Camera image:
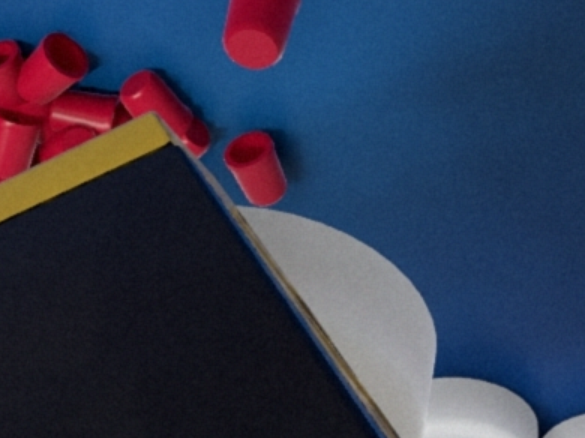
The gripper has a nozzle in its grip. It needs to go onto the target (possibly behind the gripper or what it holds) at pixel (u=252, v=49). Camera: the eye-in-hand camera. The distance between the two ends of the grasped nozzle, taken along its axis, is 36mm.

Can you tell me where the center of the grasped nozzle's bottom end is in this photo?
(264, 322)
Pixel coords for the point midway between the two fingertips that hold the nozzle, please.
(248, 335)
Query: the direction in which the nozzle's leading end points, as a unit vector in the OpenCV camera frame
[0.19, -0.74, 0.65]
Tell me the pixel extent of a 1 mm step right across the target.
8.8
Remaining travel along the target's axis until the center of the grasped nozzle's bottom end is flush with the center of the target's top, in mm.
38.0 mm
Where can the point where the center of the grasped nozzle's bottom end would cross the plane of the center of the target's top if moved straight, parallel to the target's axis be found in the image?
(315, 59)
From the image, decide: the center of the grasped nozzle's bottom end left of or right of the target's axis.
right
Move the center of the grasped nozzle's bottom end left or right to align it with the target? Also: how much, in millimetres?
left, 7.2 mm
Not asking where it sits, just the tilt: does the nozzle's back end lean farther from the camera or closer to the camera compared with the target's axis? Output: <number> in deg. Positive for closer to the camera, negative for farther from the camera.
-0.9
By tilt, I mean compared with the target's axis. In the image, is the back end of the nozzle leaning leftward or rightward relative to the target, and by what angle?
Leftward, 2.6°
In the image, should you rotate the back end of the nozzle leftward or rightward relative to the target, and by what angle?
Rightward, 2.6°
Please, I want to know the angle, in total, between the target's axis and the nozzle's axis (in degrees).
2.7°
